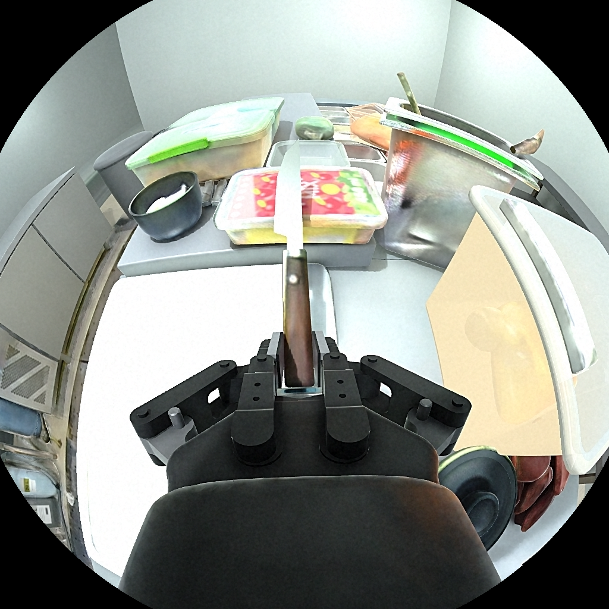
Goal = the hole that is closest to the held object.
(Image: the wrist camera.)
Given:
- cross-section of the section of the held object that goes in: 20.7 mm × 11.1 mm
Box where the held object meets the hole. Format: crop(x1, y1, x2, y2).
crop(250, 280, 380, 410)
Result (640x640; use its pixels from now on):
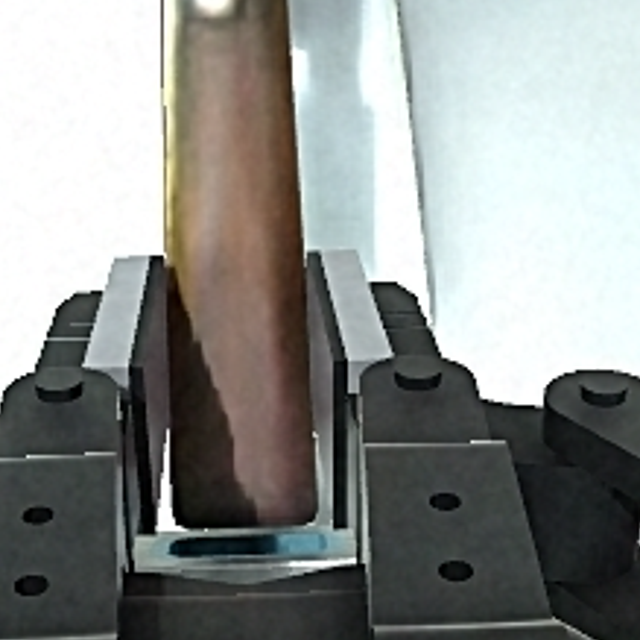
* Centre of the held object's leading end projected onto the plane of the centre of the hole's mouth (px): [246, 533]
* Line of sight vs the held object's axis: 78°
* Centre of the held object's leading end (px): [245, 524]
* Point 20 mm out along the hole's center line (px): [241, 401]
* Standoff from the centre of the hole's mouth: 1.4 mm
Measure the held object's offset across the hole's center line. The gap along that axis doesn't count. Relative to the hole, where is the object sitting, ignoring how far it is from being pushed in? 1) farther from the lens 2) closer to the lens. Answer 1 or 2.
1
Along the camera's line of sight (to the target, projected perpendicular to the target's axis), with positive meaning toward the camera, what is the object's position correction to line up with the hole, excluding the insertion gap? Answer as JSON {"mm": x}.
{"mm": 7.3}
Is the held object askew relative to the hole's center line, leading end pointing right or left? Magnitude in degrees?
0°
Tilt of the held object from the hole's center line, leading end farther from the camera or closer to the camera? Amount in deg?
0°
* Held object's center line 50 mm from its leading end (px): [232, 174]
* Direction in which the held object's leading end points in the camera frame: [0.04, 0.99, -0.13]
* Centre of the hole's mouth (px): [247, 545]
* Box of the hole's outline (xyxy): [165, 532, 329, 557]
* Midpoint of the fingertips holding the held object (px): [238, 338]
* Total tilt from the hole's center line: 0°
